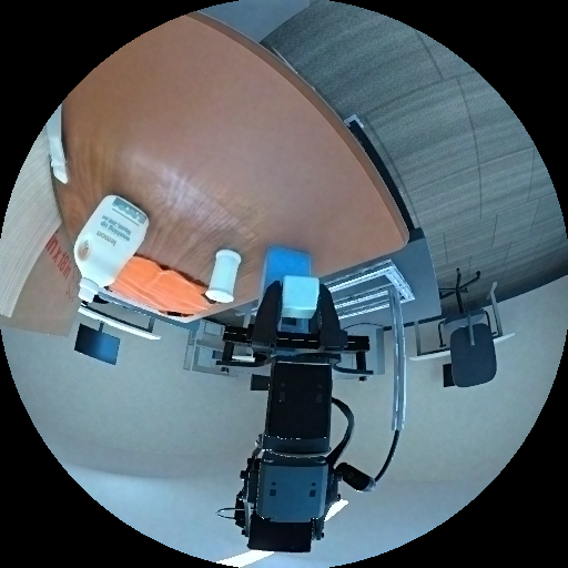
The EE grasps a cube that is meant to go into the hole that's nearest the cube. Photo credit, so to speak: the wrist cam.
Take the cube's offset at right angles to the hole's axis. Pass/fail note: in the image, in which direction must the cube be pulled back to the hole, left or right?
Left
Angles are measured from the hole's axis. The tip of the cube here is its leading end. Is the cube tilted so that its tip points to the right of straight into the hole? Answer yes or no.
yes
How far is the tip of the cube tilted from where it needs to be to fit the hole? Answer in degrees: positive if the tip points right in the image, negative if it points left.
+14°
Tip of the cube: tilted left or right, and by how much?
Right by 14°
